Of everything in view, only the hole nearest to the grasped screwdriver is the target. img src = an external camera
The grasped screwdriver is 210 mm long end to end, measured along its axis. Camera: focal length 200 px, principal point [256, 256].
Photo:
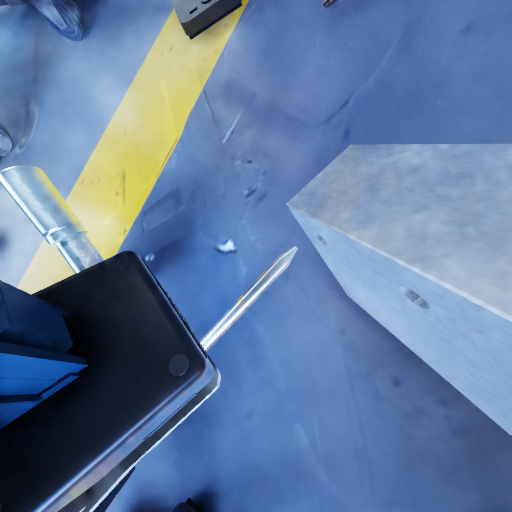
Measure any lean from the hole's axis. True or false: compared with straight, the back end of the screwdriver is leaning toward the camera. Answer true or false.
false
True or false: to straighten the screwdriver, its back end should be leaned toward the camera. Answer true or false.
true
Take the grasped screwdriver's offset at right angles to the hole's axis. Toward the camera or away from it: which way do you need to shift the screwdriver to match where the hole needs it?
Toward
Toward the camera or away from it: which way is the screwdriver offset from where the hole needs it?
Away
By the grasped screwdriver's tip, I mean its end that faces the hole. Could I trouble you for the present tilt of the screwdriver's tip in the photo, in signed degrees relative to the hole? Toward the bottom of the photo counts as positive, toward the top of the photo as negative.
-4°
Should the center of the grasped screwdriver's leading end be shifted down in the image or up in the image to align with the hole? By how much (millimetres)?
down, 3.5 mm
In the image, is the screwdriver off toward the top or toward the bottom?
Top
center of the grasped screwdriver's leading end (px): [296, 247]
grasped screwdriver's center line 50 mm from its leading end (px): [218, 327]
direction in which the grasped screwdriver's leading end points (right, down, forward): [0.67, -0.72, -0.16]
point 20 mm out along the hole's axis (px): [279, 273]
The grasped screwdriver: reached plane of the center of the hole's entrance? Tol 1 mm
no
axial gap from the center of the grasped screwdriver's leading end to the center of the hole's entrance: 7.7 mm
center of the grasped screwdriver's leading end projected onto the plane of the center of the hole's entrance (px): [310, 234]
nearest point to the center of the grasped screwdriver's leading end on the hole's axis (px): [304, 252]
